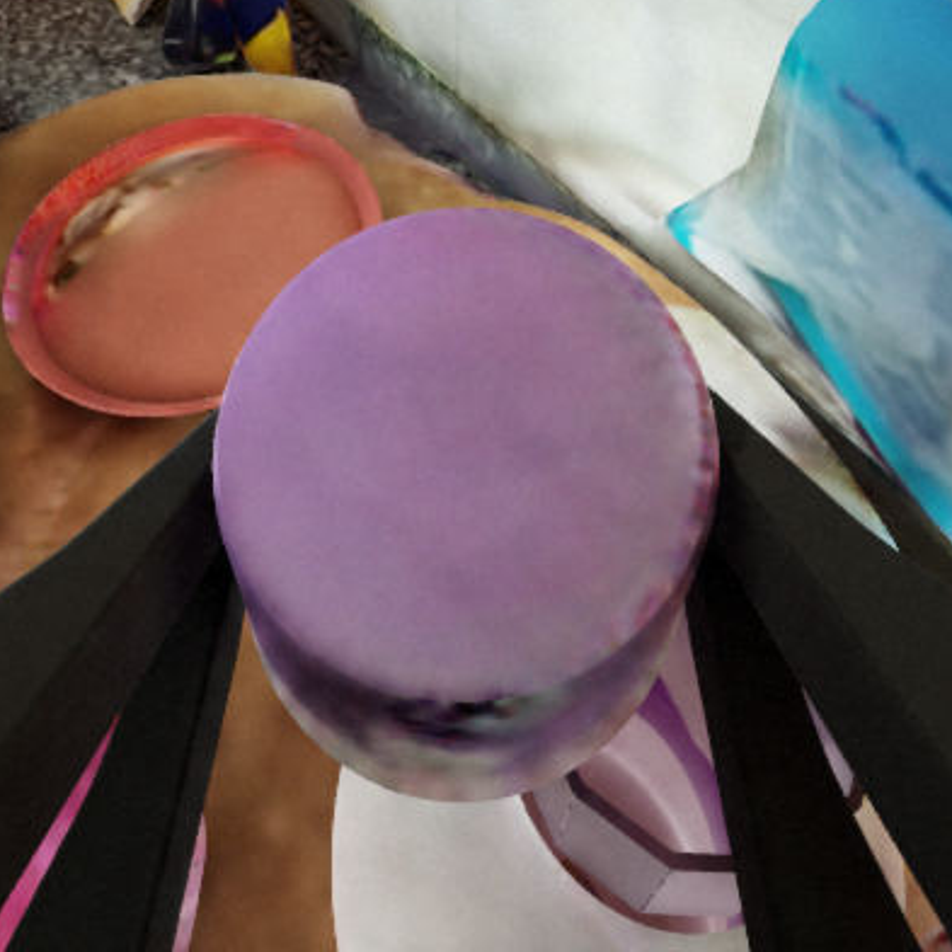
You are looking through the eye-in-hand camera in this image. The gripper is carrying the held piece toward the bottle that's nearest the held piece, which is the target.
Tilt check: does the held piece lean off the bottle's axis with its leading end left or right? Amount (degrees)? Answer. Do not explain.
Left, 1°

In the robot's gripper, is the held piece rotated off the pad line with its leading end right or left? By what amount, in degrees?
0°

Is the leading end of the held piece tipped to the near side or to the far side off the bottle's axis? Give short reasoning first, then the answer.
If it were straight, the held piece would be seen about 23° from end-on
It's seen about 20° from end-on
Its back end leans 23 - 20 = 3° to the near side, so its leading end points to the far side
=> Far side

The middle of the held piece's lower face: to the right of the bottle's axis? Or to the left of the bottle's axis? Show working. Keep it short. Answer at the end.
Leading end at (466, 519), bottle at (696, 635)
Gap along the axis ≈ 15.3 mm
Pushed straight on, it lands at (464, 575)
Its miss has a component of 242.0 px left
Scale that way ≈ 8.59 px/mm
Offset = 242.0 / 8.59 = 28.2 mm
=> Left
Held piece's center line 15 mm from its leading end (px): (467, 462)
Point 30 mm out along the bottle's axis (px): (749, 524)
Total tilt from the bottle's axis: 3°
